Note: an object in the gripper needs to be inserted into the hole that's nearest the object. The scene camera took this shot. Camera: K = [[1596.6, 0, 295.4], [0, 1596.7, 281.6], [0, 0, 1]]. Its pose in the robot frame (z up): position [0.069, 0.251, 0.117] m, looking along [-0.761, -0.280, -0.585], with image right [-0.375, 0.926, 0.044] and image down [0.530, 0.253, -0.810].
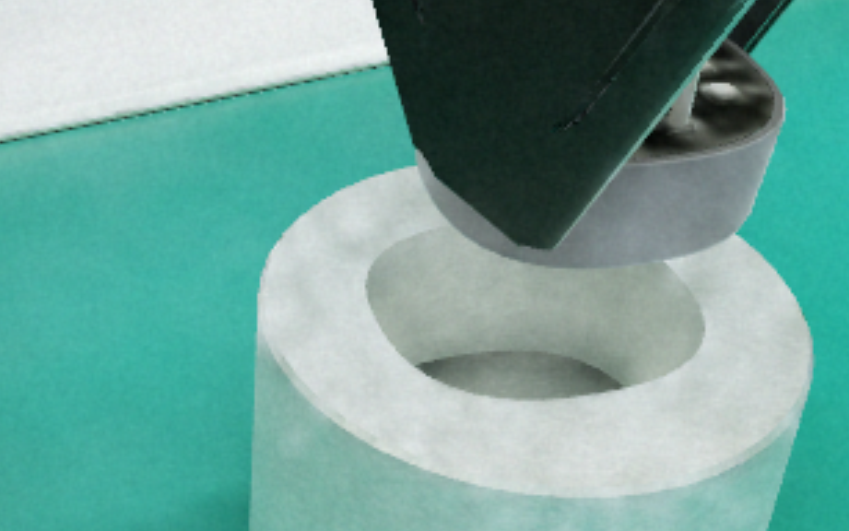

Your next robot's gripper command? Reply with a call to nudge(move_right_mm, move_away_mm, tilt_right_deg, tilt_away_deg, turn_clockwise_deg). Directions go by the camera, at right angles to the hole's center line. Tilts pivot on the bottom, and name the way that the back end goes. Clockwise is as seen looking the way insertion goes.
nudge(-2.2, -0.4, -1, 1, 0)
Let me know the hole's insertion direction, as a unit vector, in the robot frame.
[0.00, 0.00, -1.00]
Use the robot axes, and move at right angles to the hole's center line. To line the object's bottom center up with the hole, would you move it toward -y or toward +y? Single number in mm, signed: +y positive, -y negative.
-2
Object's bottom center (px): (579, 188)
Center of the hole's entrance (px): (533, 301)
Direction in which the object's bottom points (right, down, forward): [-0.05, 0.80, 0.59]
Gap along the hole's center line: 12 mm
